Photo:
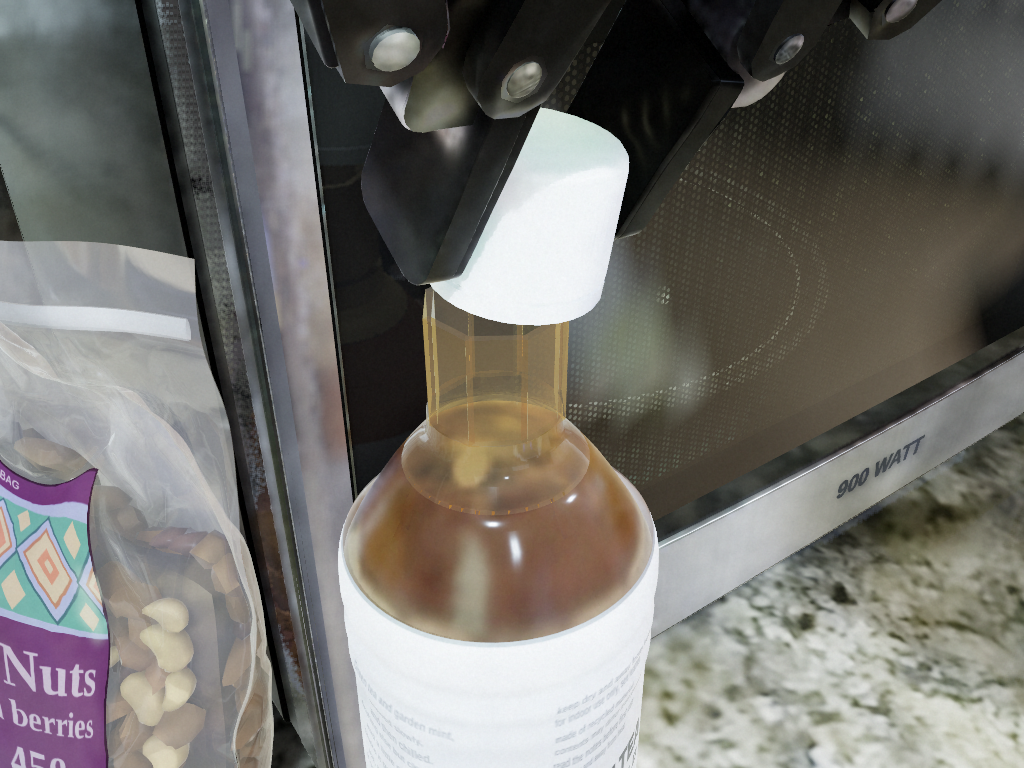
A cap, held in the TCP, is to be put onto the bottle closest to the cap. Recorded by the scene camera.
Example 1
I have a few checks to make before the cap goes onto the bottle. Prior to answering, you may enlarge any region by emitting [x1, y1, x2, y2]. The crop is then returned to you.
[340, 60, 660, 380]
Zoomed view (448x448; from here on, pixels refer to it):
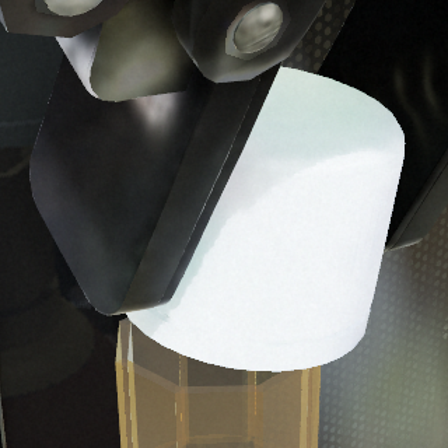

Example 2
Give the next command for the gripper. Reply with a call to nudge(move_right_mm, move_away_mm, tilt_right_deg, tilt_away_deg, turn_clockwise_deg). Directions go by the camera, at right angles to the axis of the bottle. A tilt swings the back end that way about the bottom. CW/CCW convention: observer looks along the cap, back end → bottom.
nudge(-3.1, -1.8, -8, 1, 0)
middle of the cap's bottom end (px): (242, 303)
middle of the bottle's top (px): (217, 339)
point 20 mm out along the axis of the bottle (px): (215, 182)
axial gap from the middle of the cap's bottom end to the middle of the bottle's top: 3.9 mm
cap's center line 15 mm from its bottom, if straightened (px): (242, 185)
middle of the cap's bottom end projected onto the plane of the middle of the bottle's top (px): (242, 331)
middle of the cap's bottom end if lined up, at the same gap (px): (216, 310)
